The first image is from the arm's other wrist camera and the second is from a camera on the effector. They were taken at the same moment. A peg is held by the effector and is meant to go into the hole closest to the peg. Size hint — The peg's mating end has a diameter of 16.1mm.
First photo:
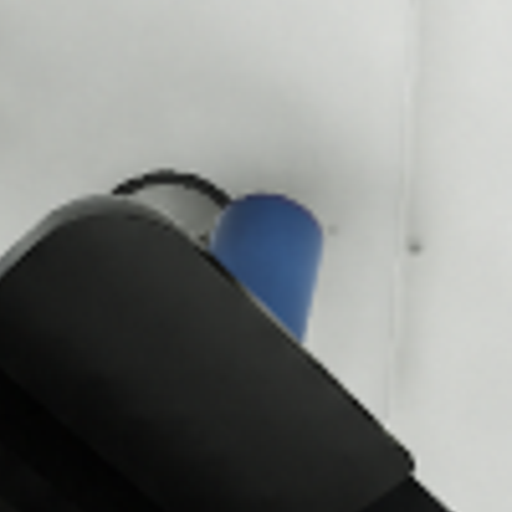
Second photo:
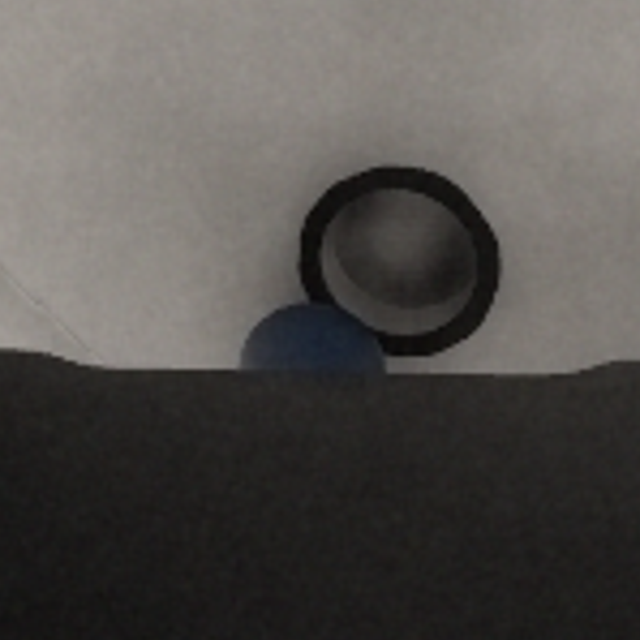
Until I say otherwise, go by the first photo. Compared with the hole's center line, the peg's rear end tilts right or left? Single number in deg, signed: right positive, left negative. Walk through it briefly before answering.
Leading end at (269, 237)
10 mm back along its center line: (257, 279)
If it were straight, that would be at (270, 284)
The difference has a component of 12.7 px left
At about 7.32 px/mm, that's 12.7 / 7.32 = 1.7 mm
Its rear end leans asin(1.7 / 10) = 10° that way, so its leading end points right
=> -10
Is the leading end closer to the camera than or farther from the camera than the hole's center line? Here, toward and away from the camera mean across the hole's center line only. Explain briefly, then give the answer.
The first photo: leading end at (269, 237), hole at (169, 231)
The second photo: leading end at (311, 371), hole at (397, 264)
Let g be the gap along the axis, d the offset away from the first photo's camera, and s the offset to the right in the first photo
s ≈ 14.4 mm
In the first photo it looks -0.2 mm out along the axis: 0.64 g + 0.77 d - 0.05 s = -0.2
In the second photo it looks 13.9 mm out along the axis: 0.4 g - 0.45 d + 0.8 s = 13.9
Solving: g = 3.5 mm, d = -2.2 mm
=> closer
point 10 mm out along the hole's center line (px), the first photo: (166, 276)
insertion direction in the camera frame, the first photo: [-0.02, -0.73, 0.69]
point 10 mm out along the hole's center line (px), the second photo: (385, 301)
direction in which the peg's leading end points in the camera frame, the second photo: [0.06, -0.18, 0.98]
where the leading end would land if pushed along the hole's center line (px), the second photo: (317, 357)
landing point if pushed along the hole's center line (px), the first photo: (269, 222)
